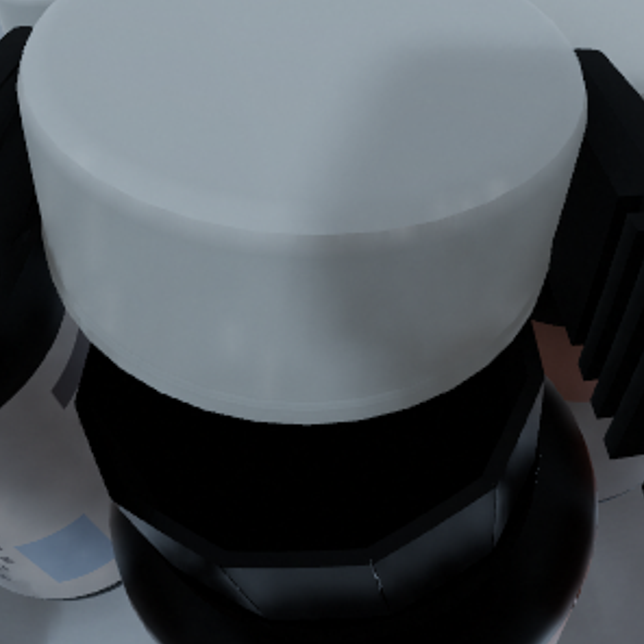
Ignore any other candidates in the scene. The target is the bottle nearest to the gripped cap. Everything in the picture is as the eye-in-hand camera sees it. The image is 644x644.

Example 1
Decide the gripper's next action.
Swing the gripped cap's tail end 11° left, pivoting on its lower end. Move the gripped cap 3.2 mm left and 12.7 mm to the near side. Then slide it straight on.
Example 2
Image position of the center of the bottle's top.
[300, 354]
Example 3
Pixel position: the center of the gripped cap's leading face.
[297, 207]
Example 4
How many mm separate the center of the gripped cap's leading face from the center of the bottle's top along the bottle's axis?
6.0 mm
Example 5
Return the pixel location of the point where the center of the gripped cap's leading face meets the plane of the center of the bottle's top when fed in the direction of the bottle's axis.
[307, 250]
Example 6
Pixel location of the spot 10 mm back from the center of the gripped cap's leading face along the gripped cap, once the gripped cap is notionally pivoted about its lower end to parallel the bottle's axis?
[278, 125]
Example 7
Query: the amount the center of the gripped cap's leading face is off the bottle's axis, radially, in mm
13.1
